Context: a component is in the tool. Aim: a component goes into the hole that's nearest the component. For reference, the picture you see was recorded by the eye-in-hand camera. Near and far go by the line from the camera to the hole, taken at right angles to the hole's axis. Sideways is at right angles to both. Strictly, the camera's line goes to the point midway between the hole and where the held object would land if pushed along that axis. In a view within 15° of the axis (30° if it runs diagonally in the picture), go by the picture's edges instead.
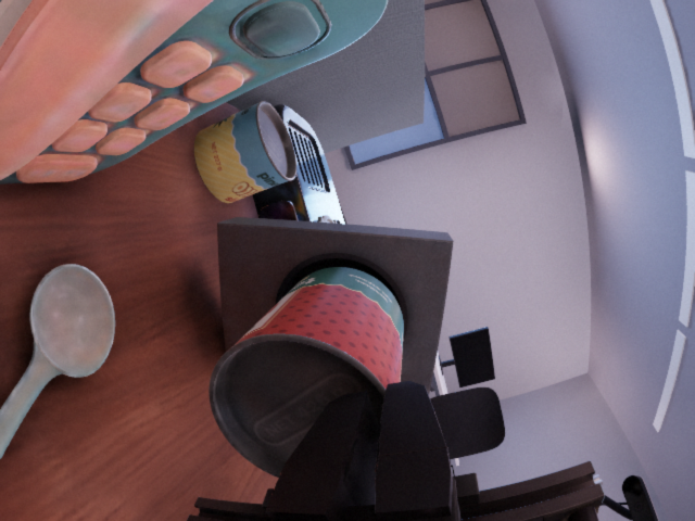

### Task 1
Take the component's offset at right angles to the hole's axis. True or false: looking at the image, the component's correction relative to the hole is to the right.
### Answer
False
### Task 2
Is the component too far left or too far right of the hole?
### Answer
right
